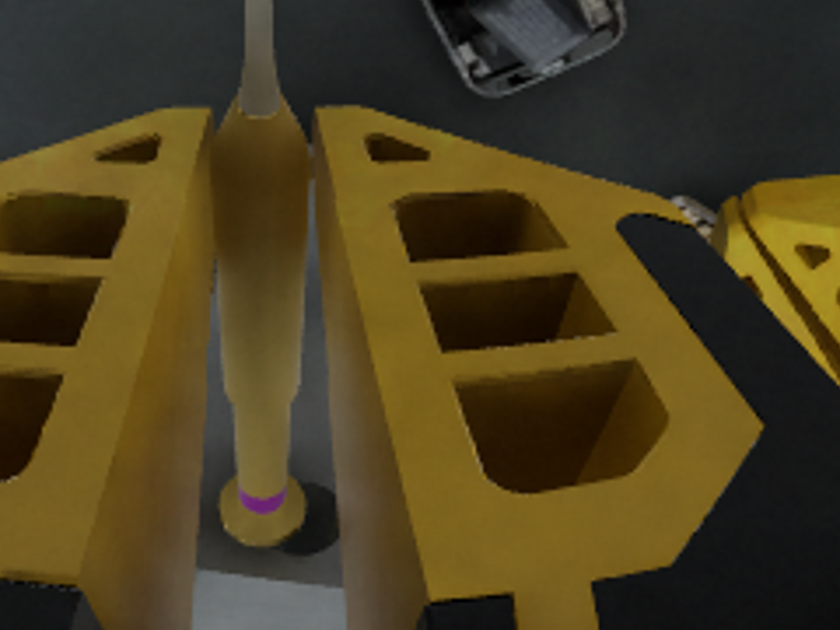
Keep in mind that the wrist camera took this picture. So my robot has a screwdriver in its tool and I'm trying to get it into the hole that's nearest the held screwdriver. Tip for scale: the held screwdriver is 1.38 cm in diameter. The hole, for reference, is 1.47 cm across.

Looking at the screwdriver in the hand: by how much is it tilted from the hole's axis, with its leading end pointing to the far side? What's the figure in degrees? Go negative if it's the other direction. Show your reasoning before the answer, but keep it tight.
Leading end at (262, 511)
50 mm back along its center line: (261, 378)
If it were straight, that would be at (260, 360)
The difference has a component of 17.6 px to the near side
At about 6.36 px/mm, that's 17.6 / 6.36 = 2.8 mm
Its rear end leans asin(2.8 / 50) = 3° that way, so its leading end points to the far side
So: 3

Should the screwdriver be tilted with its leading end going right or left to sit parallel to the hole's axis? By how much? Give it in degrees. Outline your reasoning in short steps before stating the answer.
Leading end at (262, 511)
50 mm back along its center line: (261, 378)
If it were straight, that would be at (260, 360)
The difference has a component of 1.6 px right
At about 7.93 px/mm, that's 1.6 / 7.93 = 0.2 mm
Its rear end leans asin(0.2 / 50) = 0° that way
So: 0°

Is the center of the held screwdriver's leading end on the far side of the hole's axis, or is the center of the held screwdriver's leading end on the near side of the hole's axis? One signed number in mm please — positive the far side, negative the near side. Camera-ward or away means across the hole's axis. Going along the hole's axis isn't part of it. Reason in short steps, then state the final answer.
Leading end at (262, 511), hole at (301, 517)
Gap along the axis ≈ 3.5 mm
Pushed straight in, it lands at (262, 519)
Its miss has a component of 2.4 px to the near side
Scale that way ≈ 5.05 px/mm
Offset = 2.4 / 5.05 = 0.5 mm
So: -0.5
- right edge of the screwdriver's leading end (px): (305, 512)
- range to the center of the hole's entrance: 18.1 cm
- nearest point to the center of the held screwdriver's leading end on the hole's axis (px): (301, 510)
